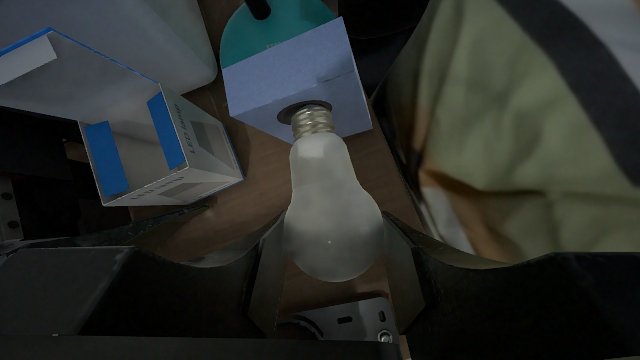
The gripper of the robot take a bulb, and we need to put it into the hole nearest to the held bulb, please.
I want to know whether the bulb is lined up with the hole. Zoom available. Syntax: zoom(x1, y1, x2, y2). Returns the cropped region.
zoom(160, 30, 410, 280)
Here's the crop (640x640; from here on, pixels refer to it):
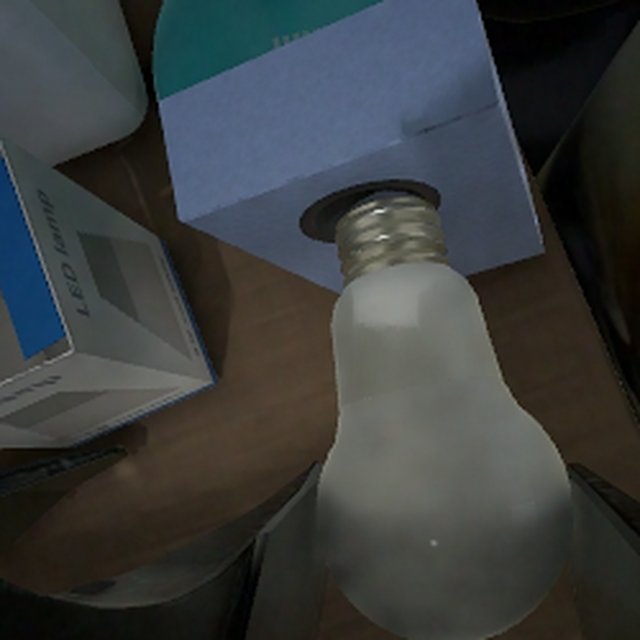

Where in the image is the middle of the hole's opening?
[370, 215]

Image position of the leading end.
[381, 199]

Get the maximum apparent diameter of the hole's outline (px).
116 px

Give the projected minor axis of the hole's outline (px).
47 px

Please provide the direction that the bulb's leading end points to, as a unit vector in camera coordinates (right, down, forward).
[-0.19, -0.97, 0.13]

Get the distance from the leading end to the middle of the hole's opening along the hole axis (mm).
1.9 mm

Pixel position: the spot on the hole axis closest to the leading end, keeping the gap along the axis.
[372, 221]

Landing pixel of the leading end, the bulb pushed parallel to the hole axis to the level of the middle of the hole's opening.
[380, 191]

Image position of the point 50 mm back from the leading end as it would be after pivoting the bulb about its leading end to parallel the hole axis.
[424, 399]

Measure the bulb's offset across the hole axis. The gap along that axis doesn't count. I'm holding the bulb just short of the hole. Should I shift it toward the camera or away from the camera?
I should shift it away from the camera.

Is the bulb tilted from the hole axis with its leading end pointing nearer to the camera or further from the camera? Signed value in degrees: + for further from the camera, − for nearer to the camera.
1

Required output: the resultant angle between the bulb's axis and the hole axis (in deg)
1°
